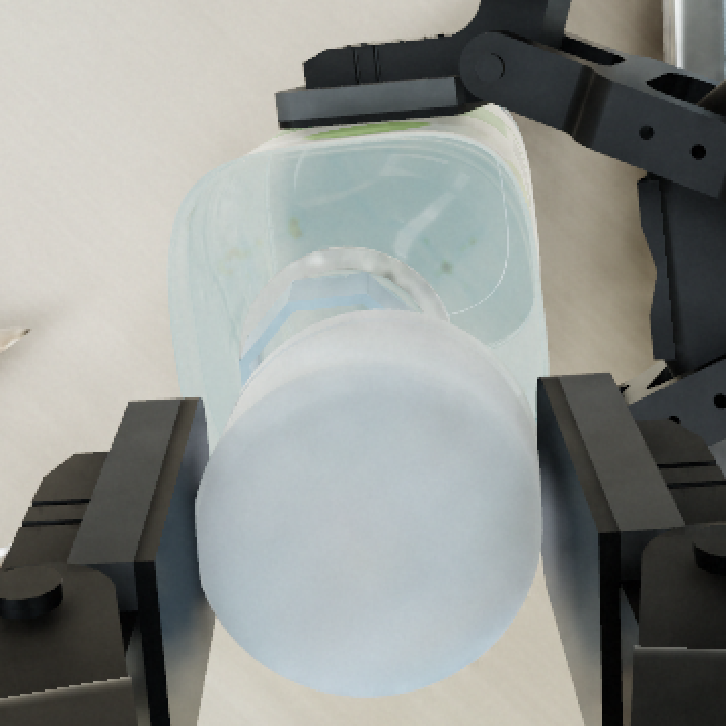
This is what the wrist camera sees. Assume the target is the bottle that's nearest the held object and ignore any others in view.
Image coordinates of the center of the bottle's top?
(338, 389)

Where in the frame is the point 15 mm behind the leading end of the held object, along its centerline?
(385, 516)

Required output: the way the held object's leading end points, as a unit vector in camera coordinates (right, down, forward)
[-0.03, -0.18, 0.98]

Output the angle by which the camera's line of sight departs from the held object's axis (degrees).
19

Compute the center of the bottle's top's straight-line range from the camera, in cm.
22.3 cm

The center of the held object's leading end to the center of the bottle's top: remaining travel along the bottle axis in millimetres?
Can't tell exactly when looking along the axis: about 39 to 62 mm. A side view would settle it.

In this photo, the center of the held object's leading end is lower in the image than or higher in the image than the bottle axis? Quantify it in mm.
6.8 mm higher

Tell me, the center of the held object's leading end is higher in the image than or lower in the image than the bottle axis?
Higher

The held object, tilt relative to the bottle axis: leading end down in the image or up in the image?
Up

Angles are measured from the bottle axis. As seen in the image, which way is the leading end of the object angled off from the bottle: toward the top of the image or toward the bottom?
top

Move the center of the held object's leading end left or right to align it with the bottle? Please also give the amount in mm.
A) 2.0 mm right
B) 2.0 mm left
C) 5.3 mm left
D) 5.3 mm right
C

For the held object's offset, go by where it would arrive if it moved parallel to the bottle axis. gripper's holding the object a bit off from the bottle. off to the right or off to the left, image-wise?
to the right
